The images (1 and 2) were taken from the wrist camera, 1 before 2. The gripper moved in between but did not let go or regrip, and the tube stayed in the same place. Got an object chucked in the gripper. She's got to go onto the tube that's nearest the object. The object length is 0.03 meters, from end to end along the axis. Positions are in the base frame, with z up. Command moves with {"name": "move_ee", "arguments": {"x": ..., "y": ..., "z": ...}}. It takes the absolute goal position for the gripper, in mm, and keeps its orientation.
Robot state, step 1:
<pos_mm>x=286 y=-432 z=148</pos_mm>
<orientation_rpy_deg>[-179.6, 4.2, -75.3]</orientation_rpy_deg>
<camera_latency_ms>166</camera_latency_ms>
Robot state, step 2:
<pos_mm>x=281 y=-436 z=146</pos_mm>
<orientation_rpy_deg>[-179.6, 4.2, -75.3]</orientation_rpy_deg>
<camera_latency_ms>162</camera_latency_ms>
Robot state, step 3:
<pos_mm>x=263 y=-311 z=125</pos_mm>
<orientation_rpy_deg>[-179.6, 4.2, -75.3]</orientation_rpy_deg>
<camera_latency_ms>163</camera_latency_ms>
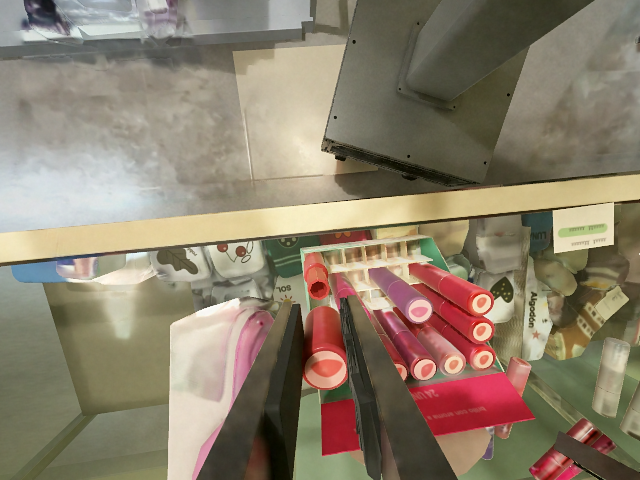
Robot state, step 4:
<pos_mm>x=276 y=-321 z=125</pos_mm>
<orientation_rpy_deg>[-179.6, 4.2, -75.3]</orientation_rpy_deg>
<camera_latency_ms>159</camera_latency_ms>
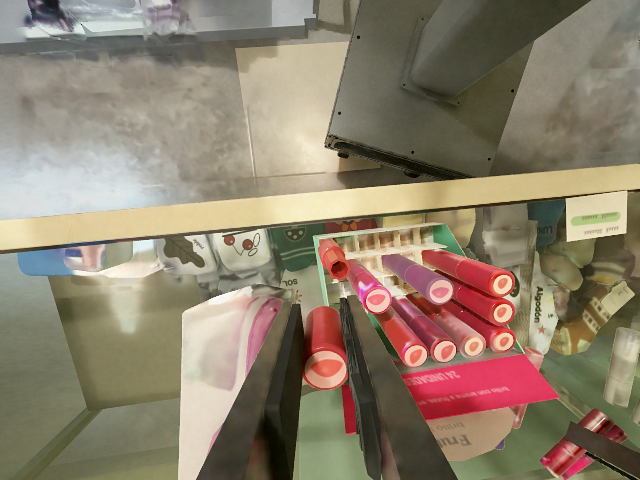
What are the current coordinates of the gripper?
x=276 y=-321 z=125
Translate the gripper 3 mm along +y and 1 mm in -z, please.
{"name": "move_ee", "arguments": {"x": 276, "y": -318, "z": 124}}
